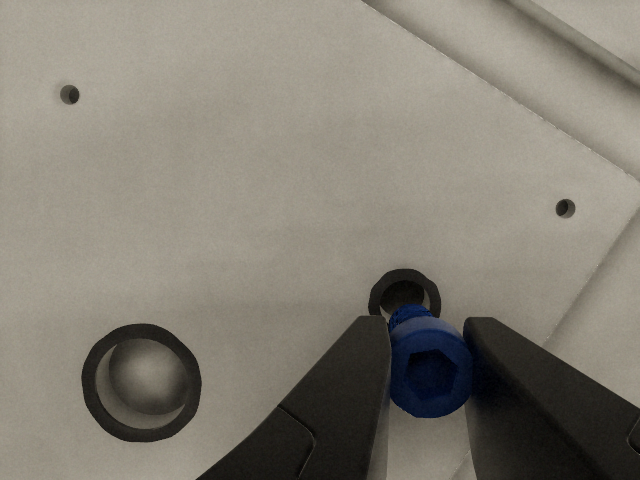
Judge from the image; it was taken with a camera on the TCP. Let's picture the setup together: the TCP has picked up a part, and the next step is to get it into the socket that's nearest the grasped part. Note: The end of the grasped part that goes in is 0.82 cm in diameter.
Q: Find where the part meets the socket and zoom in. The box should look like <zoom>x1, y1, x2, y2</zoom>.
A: <zoom>340, 230, 500, 390</zoom>
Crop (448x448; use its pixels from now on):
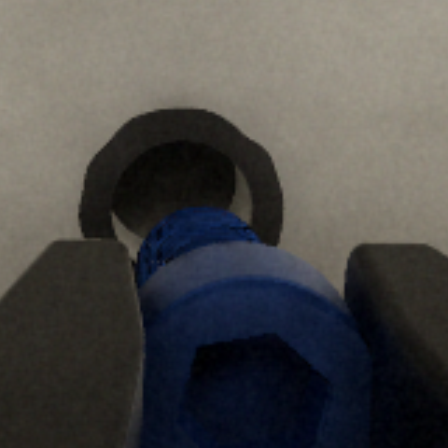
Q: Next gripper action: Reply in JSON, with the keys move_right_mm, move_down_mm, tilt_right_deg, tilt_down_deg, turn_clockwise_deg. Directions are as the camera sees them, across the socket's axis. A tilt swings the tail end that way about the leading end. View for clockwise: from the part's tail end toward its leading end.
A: {"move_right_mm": -1.1, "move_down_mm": -3.4, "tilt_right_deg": 0, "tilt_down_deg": 0, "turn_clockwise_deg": 0}
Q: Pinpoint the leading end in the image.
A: (200, 267)
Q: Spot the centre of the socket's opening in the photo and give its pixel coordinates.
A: (181, 210)
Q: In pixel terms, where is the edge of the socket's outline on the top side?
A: (182, 140)
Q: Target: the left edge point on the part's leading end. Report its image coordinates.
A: (134, 267)
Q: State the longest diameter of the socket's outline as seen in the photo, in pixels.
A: 141
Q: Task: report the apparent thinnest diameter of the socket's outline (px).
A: 137
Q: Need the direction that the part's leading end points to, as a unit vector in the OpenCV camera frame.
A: [0.03, -0.12, 0.99]
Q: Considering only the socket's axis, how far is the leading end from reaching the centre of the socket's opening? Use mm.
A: Unclear from nearly end-on: about 0 to 9 mm. A side view would help.
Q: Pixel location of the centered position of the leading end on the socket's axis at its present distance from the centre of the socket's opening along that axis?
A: (182, 213)
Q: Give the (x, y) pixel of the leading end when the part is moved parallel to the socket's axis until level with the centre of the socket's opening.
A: (198, 264)
